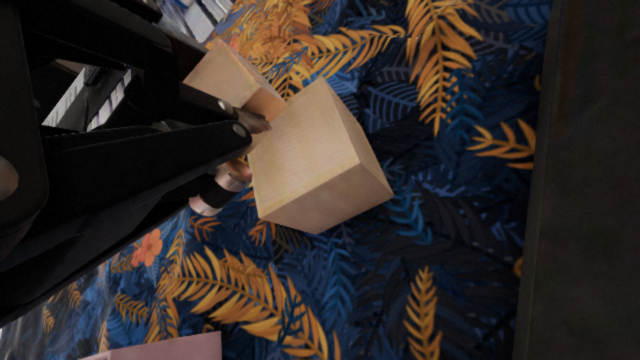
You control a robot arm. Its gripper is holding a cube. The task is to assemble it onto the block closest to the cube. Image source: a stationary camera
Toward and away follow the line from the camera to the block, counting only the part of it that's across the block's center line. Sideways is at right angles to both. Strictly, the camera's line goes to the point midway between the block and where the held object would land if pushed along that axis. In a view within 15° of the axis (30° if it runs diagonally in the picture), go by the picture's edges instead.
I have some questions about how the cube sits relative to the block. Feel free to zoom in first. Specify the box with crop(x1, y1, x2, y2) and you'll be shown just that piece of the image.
crop(90, 10, 420, 340)
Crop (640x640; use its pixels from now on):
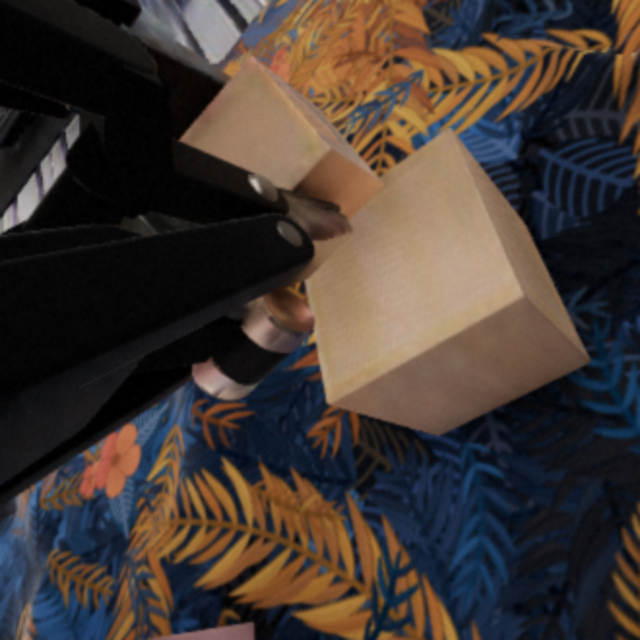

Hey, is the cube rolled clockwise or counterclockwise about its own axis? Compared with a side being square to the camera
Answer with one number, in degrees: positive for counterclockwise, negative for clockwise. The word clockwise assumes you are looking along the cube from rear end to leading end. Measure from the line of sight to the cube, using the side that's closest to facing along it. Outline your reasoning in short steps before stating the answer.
Across its leading end, its midline runs from x=278, y=223 to x=351, y=145
Square to the camera, that would run from x=292, y=235 to x=336, y=134
So it's rolled about 22° clockwise
So: -22

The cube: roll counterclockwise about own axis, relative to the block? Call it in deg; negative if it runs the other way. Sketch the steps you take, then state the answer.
Across its leading end, its midline runs from x=278, y=223 to x=351, y=145
Matched to the block, that would run from x=271, y=212 to x=358, y=156
So it's rolled about 14° counterclockwise
So: 14

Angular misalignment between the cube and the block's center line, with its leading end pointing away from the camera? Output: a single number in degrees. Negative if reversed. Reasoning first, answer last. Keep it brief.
If it were straight, the cube would be seen about 56° from end-on
It's seen about 33° from end-on
Its rear end leans 56 - 33 = 23° toward the camera, so its leading end points away from the camera
So: 23

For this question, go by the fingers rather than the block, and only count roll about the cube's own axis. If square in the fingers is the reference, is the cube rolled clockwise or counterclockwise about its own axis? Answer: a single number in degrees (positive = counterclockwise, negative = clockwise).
2

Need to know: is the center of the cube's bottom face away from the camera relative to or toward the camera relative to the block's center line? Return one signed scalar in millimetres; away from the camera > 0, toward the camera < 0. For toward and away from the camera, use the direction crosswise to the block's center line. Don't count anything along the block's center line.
25.1

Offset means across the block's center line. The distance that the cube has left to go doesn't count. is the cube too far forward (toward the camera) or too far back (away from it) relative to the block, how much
too far back, 25.1 mm

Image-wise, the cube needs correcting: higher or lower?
Lower

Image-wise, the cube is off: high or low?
High

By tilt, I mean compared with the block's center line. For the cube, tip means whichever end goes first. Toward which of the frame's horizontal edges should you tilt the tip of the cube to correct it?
Toward the bottom edge

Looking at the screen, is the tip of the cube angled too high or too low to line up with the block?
Too high
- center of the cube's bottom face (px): x=314, y=185
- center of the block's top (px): x=390, y=260
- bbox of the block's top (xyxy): [295, 124, 525, 406]
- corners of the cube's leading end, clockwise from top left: x=319, y=107, x=385, y=185, x=309, y=262, x=248, y=185
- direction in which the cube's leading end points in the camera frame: [0.27, -0.01, 0.96]

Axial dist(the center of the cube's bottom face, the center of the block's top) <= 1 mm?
no
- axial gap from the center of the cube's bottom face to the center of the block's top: 15.5 mm
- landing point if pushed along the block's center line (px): x=350, y=213
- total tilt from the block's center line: 24°
